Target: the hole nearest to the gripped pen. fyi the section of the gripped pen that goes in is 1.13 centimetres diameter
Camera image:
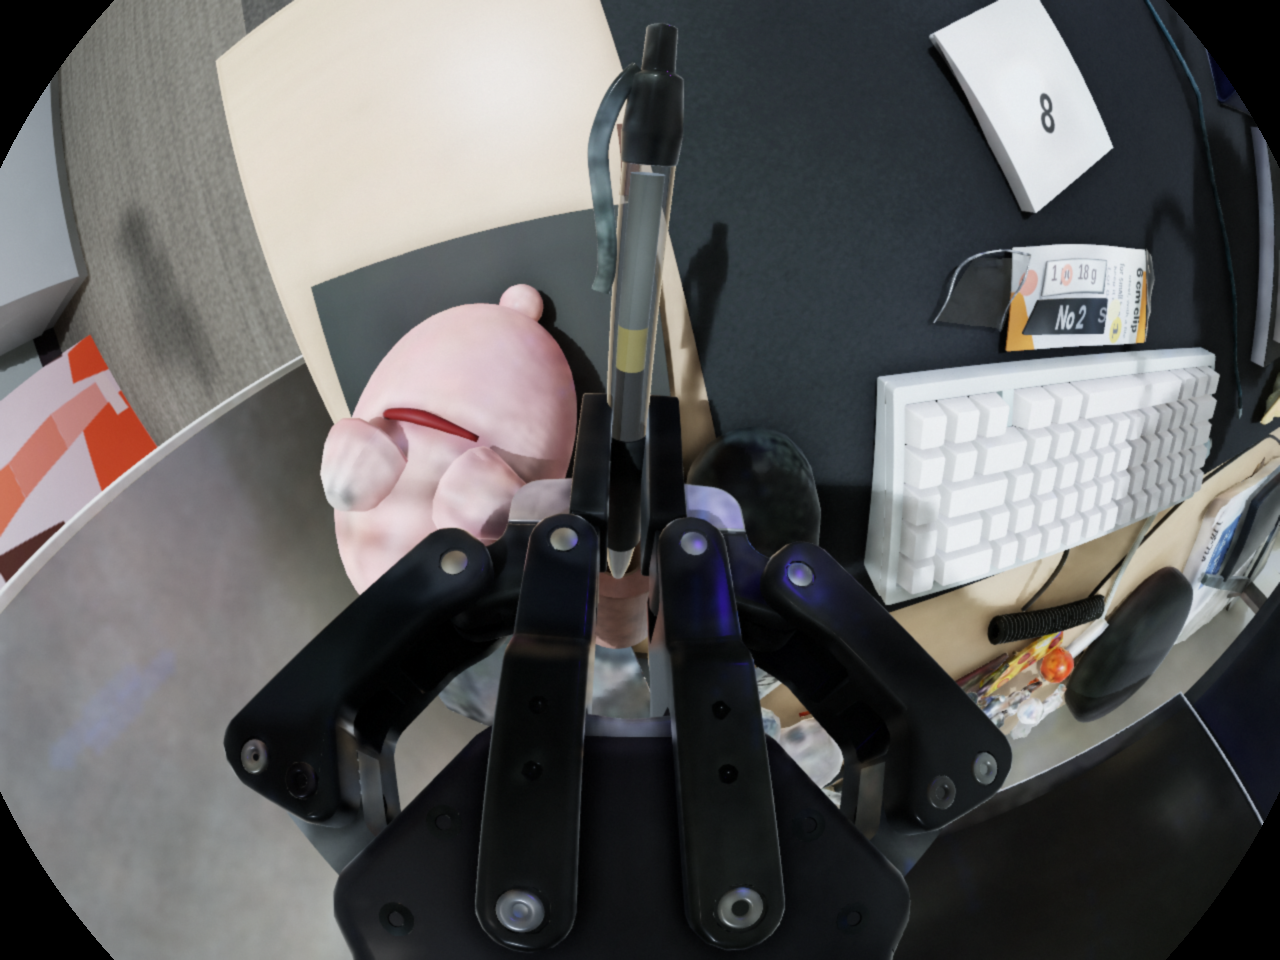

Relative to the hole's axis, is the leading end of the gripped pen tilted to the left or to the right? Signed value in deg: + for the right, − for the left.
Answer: -1.1

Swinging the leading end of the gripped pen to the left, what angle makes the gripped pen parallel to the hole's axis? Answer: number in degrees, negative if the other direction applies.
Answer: -1.1

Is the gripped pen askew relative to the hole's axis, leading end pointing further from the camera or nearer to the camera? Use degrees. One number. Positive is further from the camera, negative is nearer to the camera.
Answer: -7.4

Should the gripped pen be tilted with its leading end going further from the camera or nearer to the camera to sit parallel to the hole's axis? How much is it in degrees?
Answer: further, 7.4 deg

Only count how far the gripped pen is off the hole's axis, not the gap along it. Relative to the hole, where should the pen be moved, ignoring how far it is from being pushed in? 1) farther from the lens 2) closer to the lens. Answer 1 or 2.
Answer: 1

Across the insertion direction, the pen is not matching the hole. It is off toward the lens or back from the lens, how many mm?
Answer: Toward the lens, 9.6 mm.
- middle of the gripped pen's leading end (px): [617, 574]
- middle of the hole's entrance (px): [618, 554]
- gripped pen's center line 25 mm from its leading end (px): [621, 519]
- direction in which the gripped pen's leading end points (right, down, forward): [-0.08, 0.75, 0.65]
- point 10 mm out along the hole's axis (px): [619, 537]
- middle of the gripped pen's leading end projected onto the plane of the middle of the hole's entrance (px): [617, 579]
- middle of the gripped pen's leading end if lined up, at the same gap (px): [618, 549]
